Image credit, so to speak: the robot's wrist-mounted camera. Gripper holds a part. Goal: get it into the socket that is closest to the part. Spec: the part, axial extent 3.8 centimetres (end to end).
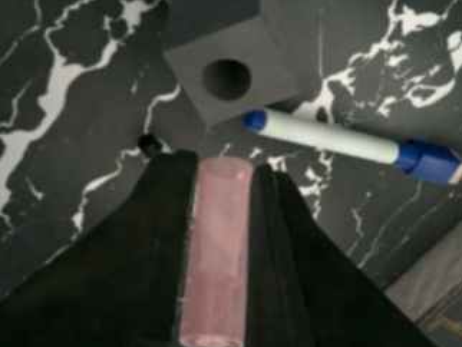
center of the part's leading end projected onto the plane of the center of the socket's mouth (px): x=233, y=63
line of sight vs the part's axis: 63 degrees
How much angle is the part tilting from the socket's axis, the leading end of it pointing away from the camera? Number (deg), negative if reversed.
-22
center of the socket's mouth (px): x=226, y=79
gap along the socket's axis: 41.2 mm
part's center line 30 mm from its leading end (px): x=215, y=302
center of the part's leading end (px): x=227, y=168
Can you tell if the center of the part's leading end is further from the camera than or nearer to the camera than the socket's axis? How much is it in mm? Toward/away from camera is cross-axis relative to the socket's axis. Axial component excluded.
nearer, 5.3 mm
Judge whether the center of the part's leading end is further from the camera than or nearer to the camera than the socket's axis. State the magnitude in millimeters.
nearer, 5.3 mm
